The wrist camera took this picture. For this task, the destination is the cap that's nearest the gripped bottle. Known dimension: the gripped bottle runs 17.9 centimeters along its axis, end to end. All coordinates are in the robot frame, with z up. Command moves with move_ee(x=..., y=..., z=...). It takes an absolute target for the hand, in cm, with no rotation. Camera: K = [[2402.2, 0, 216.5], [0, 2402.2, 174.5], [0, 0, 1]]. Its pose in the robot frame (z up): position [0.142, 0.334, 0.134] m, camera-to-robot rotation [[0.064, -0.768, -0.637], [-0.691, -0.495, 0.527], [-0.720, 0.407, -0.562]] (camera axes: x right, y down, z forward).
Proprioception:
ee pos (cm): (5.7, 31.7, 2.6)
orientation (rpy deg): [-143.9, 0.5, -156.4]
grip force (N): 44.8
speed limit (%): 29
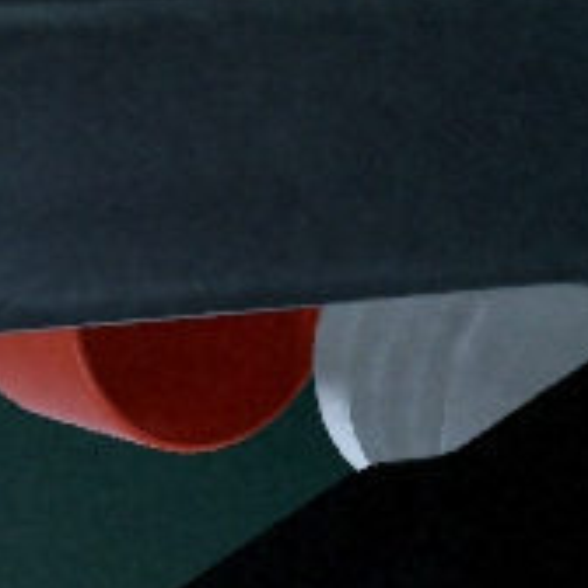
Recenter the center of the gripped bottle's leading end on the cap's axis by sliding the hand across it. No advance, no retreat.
move_ee(x=6.3, y=32.0, z=3.3)
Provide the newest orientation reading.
[-143.9, 0.5, -156.4]
